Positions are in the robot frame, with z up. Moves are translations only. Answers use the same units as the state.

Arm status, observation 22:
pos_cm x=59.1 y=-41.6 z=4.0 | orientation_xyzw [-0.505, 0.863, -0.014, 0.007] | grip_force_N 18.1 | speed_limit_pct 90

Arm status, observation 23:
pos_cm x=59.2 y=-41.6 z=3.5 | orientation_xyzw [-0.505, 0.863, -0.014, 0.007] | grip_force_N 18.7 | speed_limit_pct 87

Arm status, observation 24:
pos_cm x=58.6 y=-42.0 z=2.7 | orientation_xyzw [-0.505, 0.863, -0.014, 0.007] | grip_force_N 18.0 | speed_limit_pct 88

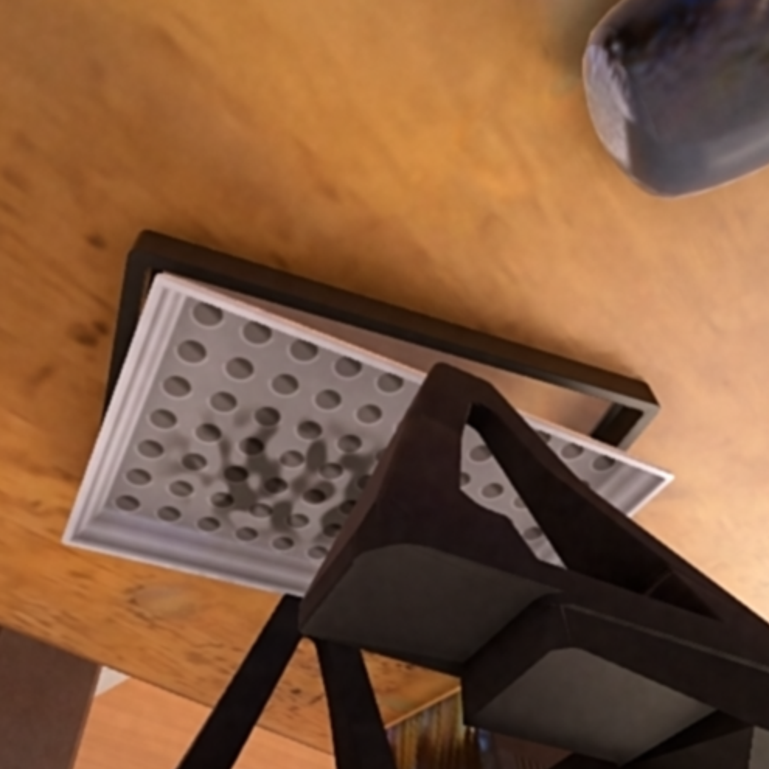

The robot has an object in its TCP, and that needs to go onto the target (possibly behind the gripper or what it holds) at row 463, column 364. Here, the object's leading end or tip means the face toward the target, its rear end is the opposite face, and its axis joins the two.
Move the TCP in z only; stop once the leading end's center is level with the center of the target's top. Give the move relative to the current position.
x=0.0 y=0.0 z=-1.2
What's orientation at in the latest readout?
[-0.505, 0.863, -0.014, 0.007]
